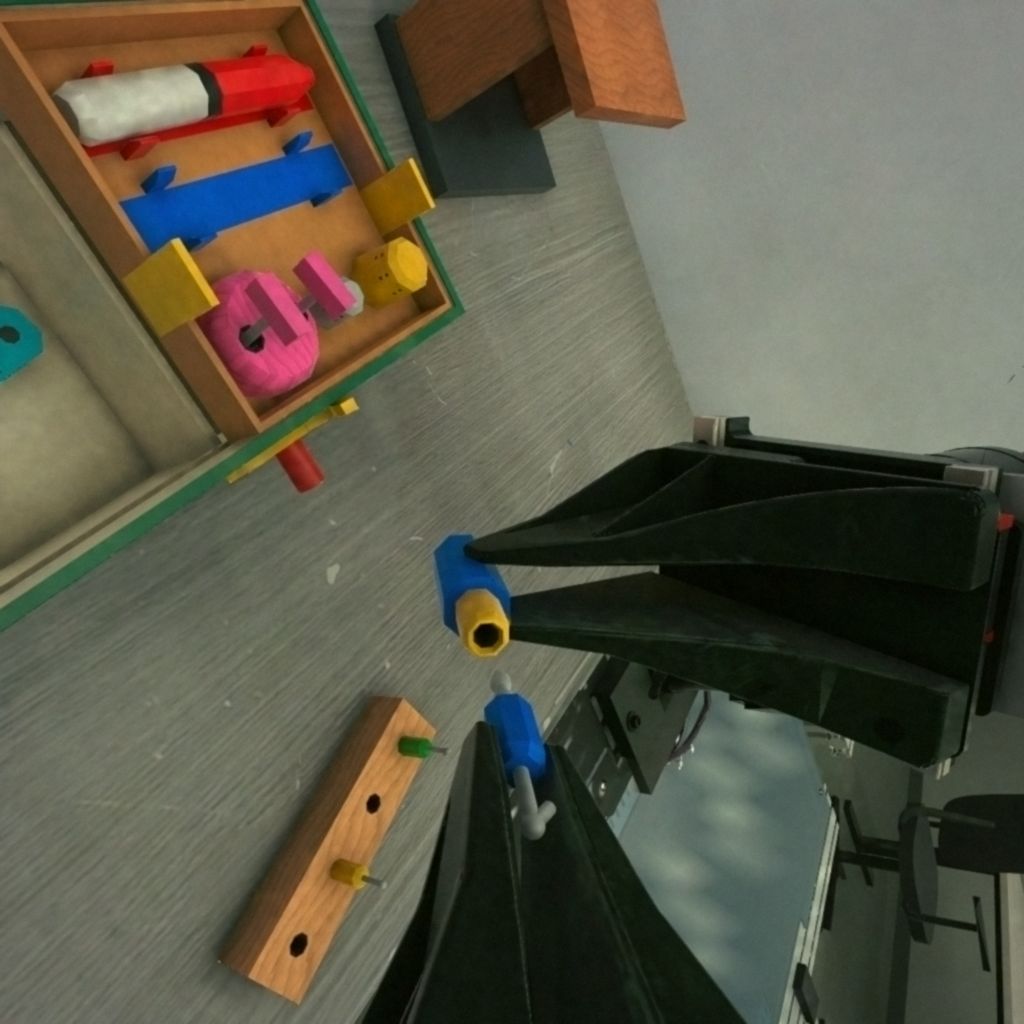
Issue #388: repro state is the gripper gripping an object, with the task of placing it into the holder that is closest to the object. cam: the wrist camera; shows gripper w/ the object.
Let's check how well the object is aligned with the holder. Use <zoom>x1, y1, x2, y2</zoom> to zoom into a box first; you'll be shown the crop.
<zoom>400, 540, 610, 750</zoom>
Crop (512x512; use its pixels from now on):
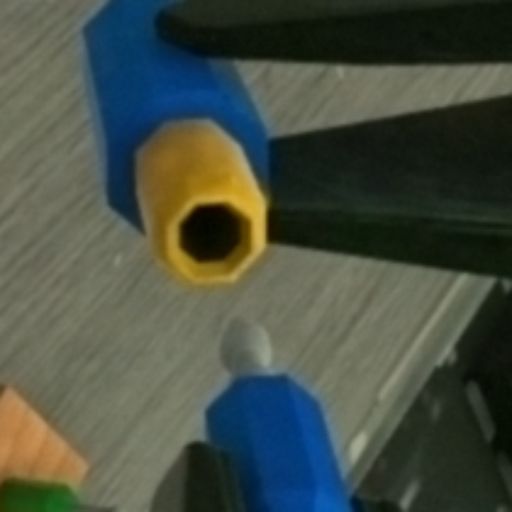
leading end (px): [238, 323]
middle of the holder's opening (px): [212, 238]
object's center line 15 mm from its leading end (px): [258, 412]
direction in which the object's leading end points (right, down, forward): [-0.13, -0.24, 0.96]
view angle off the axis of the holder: 26°
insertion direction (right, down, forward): [-0.15, -0.25, 0.96]
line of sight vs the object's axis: 28°

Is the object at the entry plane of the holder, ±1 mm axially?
no
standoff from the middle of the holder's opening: 11.4 mm
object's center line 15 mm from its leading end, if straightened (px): [262, 413]
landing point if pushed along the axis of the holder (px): [223, 265]

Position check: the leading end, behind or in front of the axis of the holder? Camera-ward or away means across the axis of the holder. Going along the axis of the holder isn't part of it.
behind

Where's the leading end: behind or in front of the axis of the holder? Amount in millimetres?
3.1 mm behind

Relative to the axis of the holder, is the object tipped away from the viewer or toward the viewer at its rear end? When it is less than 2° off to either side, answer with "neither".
neither
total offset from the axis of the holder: 3.1 mm
